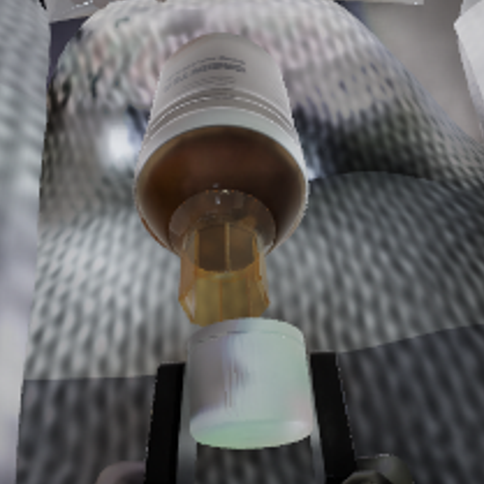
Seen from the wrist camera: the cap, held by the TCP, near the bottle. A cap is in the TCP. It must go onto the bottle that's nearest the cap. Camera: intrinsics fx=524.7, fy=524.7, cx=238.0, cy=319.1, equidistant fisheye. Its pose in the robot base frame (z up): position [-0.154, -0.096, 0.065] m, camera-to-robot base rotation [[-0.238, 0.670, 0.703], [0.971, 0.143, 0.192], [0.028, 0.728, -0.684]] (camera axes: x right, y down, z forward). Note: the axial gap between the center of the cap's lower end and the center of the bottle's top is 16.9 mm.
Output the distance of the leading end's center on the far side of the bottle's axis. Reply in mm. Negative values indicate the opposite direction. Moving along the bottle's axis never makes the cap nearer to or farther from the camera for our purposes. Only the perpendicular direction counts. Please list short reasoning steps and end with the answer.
Leading end at x=245, y=343, bottle at x=224, y=302
Gap along the axis ≈ 16.9 mm
Pushed straight on, it lands at x=243, y=297
Its miss has a component of 4.6 px closer to the camera
Scale that way ≈ 2.54 px/mm
Offset = 4.6 / 2.54 = 1.8 mm
Answer: -1.8
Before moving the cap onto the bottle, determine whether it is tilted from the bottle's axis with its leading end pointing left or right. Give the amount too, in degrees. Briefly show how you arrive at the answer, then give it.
Leading end at x=245, y=343
20 mm back along its center line: x=248, y=418
If it were straight, that would be at x=248, y=408
The difference has a component of 0.1 px right
At about 4.19 px/mm, that's 0.1 / 4.19 = 0.0 mm
Its back end leans asin(0.0 / 20) = 0° that way
Answer: 0 degrees
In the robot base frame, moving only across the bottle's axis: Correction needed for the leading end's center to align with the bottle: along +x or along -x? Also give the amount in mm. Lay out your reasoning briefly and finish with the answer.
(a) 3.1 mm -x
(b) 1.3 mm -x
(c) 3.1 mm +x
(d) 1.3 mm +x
Move right ≈ -5.4 mm, along [-0.25, 0.97, 0.00]
Move farther from the camera ≈ 1.8 mm, along [0.97, 0.25, 0.00]
x: -5.4 × -0.25 + 1.8 × 0.97 = 3.1 mm
Answer: c
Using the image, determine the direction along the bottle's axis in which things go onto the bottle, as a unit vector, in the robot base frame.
[0.00, 0.00, -1.00]
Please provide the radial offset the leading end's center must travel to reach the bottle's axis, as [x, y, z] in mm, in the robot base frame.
[3.1, -4.7, 0.0]
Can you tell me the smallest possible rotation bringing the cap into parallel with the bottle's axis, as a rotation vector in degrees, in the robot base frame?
[5, -17, 0]
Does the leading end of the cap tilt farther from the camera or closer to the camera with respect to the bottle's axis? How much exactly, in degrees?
18 degrees closer
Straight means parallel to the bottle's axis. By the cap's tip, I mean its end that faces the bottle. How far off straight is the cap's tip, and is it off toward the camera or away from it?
18°, toward the camera
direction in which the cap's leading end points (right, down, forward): [-0.03, -0.90, 0.43]
